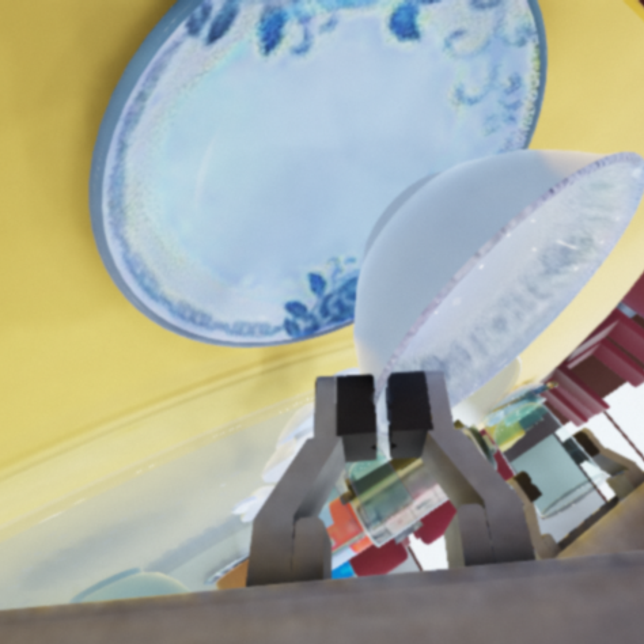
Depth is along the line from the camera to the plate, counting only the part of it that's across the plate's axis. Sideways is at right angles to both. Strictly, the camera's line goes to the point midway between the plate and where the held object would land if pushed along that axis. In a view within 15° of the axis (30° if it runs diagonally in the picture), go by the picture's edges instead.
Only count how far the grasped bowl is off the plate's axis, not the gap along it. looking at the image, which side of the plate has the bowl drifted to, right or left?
right
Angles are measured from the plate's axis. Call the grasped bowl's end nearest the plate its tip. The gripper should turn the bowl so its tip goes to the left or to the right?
So the tip goes to the right.
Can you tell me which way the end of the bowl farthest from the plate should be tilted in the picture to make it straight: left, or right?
Left
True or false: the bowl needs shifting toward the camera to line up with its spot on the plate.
True
